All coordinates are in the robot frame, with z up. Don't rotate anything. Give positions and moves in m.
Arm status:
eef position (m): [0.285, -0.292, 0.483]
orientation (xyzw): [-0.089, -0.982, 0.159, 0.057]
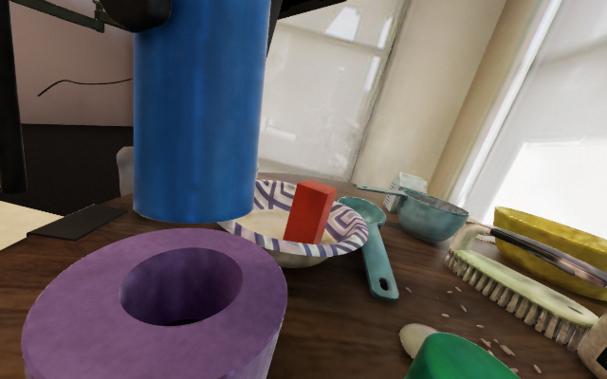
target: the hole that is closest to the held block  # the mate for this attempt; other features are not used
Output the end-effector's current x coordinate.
0.285
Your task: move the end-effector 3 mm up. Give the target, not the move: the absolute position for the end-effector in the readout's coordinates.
[0.285, -0.292, 0.486]
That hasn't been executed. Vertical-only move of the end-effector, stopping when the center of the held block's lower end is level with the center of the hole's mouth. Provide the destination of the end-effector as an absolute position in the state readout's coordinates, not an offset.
[0.285, -0.292, 0.458]
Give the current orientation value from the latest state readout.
[-0.089, -0.982, 0.159, 0.057]
